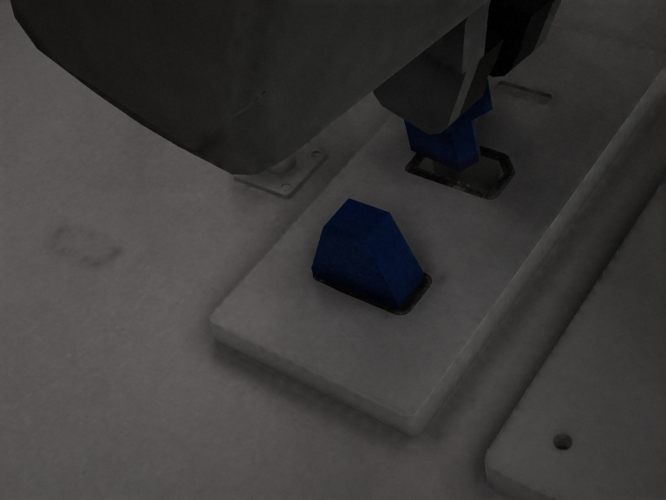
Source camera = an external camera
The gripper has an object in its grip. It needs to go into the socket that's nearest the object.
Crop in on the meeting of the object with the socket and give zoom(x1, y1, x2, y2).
zoom(330, 60, 540, 270)
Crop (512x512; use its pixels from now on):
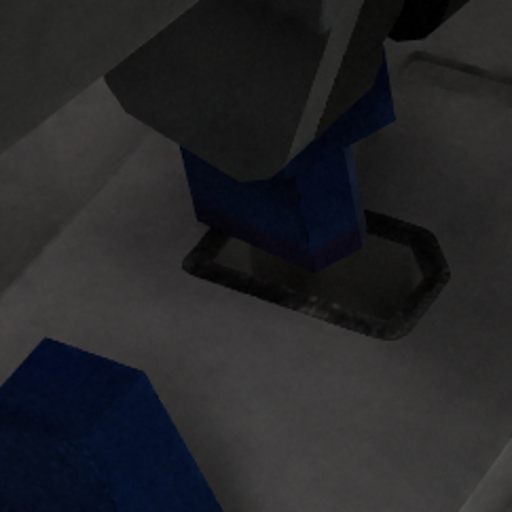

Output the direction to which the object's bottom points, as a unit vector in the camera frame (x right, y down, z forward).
[0.24, 0.82, 0.53]

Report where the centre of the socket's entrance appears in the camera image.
[324, 257]

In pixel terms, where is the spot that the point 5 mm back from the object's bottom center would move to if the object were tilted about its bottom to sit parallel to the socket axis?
[283, 187]

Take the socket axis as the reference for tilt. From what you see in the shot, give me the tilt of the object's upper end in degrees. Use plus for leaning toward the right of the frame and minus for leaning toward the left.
-4°

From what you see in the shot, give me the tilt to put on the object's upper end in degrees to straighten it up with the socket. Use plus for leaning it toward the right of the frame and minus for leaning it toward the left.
4°

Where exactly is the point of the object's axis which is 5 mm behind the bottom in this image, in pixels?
[278, 180]

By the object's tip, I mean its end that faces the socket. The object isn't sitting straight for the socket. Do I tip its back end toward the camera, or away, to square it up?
Toward

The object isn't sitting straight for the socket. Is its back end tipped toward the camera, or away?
Away

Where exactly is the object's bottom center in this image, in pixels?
[288, 228]

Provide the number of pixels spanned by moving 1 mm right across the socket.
11.1

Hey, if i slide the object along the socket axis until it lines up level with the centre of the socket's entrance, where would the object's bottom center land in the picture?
[291, 249]

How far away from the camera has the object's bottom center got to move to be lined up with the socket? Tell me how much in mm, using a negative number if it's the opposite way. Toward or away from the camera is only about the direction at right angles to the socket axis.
-1.6

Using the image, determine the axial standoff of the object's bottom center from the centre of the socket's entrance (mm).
2.6 mm
